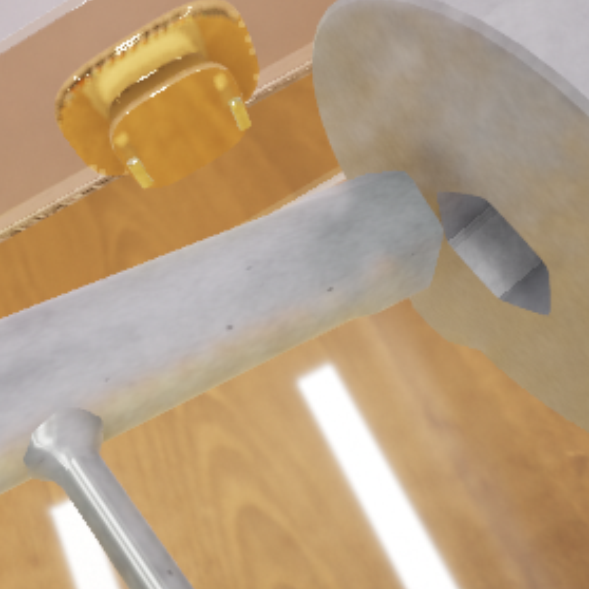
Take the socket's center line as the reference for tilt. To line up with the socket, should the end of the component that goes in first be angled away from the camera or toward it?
toward

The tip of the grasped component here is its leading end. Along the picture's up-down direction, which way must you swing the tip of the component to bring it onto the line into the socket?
Upward

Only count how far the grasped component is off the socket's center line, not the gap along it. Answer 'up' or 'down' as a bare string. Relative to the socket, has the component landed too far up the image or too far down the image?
up

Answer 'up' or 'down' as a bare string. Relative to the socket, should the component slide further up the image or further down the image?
down

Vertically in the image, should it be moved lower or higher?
Lower
